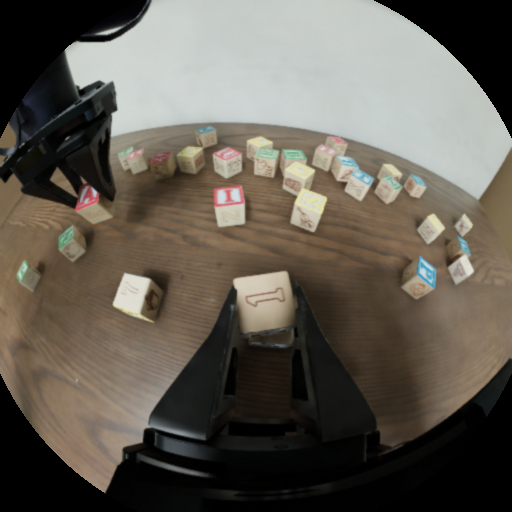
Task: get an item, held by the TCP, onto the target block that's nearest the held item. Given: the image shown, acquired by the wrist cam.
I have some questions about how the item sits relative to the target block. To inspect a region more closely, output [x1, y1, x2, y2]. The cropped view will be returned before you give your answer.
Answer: [200, 250, 320, 370]
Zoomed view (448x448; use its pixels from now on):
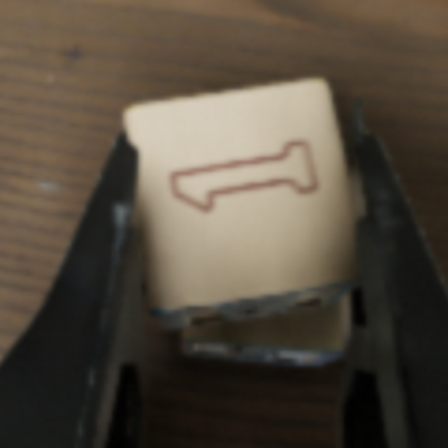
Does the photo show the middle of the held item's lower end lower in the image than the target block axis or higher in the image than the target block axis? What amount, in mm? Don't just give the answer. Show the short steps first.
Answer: Leading end at x=239, y=234, target block at x=272, y=267
Gap along the axis ≈ 6.4 mm
Pushed straight on, it lands at x=236, y=243
Its miss has a component of 24.5 px toward the top of the picture
Scale that way ≈ 5.26 px/mm
Offset = 24.5 / 5.26 = 4.7 mm
=> 4.7 mm higher
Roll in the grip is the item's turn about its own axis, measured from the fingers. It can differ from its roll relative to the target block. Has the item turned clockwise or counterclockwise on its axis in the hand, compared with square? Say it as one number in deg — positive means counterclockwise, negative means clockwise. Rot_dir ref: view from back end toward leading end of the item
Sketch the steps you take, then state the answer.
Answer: Across its leading end, its midline runs from x=154, y=246 to x=321, y=220
Square in the fingers, that would run from x=154, y=232 to x=323, y=235
So it's rolled about 10° counterclockwise
=> 10
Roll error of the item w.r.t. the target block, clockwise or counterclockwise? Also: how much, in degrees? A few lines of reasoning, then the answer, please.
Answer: Across its leading end, its midline runs from x=154, y=246 to x=321, y=220
Matched to the target block, that would run from x=154, y=225 to x=323, y=241
So it's rolled about 15° counterclockwise
=> 15° counterclockwise
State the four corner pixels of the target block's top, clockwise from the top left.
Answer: x=203, y=181, x=352, y=196, x=344, y=354, x=184, y=341
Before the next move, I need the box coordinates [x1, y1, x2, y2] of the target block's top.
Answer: [184, 181, 352, 354]
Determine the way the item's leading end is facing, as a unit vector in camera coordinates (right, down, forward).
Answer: [0.02, 0.48, 0.88]
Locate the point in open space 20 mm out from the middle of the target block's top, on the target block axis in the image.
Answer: x=287, y=241
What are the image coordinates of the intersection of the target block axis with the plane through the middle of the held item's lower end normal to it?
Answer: x=276, y=259
